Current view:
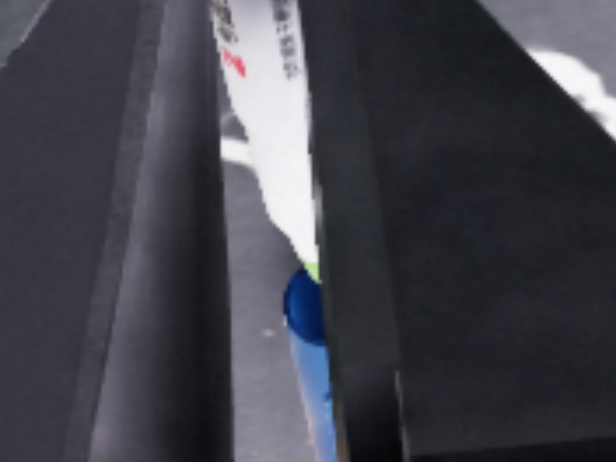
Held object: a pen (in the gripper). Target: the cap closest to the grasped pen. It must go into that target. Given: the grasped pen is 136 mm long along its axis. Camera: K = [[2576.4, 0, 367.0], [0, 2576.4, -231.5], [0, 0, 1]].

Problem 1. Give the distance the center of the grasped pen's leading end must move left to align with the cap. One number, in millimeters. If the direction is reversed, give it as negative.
-0.6
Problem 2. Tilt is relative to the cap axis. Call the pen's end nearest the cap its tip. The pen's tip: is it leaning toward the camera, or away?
away
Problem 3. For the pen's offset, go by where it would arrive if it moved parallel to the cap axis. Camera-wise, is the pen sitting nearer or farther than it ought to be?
nearer
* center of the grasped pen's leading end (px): (322, 278)
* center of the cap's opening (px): (333, 300)
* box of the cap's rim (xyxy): [289, 260, 378, 341]
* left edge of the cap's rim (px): (290, 310)
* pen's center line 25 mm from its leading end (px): (298, 157)
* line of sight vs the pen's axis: 27 deg
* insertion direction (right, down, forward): [0.09, 0.62, 0.78]
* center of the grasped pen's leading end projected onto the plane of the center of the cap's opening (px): (333, 322)
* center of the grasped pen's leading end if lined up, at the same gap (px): (323, 255)
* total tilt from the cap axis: 2 deg
